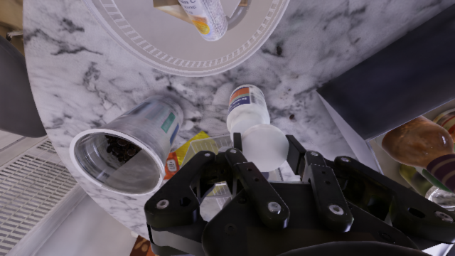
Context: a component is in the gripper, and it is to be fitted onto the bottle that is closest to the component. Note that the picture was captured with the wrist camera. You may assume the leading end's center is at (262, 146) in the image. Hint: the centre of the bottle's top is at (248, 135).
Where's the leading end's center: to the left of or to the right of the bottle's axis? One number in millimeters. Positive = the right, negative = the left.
12.6
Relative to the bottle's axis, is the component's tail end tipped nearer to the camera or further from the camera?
Nearer
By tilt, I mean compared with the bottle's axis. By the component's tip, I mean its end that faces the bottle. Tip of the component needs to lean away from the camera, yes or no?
No
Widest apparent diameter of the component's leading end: 48 px
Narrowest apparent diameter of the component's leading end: 42 px
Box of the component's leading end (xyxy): [238, 123, 286, 166]
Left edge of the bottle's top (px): (230, 137)
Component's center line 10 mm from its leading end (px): (263, 151)
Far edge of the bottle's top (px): (250, 149)
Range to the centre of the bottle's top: 18.7 cm
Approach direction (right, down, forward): [0.07, -0.55, 0.83]
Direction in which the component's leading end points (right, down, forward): [0.04, -0.37, 0.93]
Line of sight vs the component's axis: 29°
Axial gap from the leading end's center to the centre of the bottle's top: 20.5 mm
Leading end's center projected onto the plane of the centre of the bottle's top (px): (260, 133)
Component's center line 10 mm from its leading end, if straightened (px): (263, 152)
